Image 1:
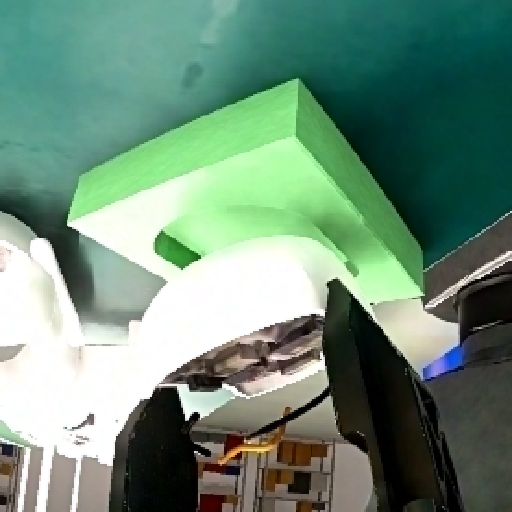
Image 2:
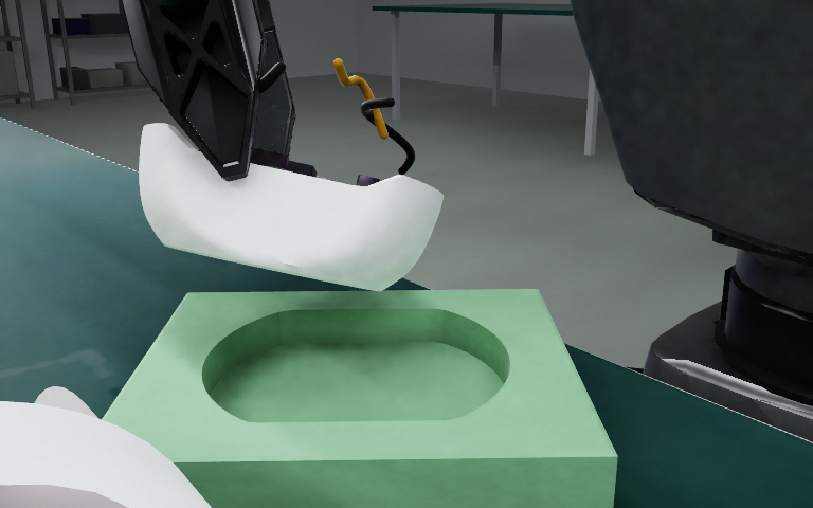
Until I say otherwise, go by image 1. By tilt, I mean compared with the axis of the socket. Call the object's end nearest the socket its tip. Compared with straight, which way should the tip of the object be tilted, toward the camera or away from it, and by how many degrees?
Toward the camera, 2°
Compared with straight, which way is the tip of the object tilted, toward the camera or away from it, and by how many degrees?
Away from the camera, 2°
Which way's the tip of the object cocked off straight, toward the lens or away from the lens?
Away
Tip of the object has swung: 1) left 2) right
1
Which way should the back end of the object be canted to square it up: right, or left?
It should be canted left.
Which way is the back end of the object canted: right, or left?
It's canted right.
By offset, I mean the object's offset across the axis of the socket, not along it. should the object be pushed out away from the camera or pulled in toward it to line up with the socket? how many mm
pushed out away from the camera, 24.6 mm
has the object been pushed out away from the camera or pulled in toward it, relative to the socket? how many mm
pulled in toward the camera, 24.6 mm
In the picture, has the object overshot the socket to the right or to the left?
It has overshot to the left.
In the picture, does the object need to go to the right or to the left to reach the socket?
It needs to go to the right.
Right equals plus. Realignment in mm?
4.7 mm
